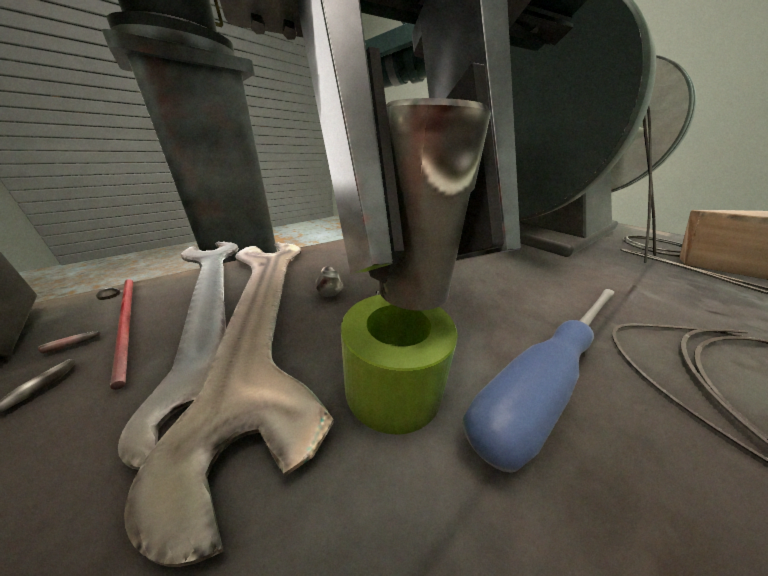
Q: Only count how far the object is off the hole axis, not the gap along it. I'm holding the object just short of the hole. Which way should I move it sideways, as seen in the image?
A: Left.

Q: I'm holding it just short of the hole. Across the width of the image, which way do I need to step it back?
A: To the left.

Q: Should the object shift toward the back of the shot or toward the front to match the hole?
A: Toward the back

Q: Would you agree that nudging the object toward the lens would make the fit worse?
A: Yes
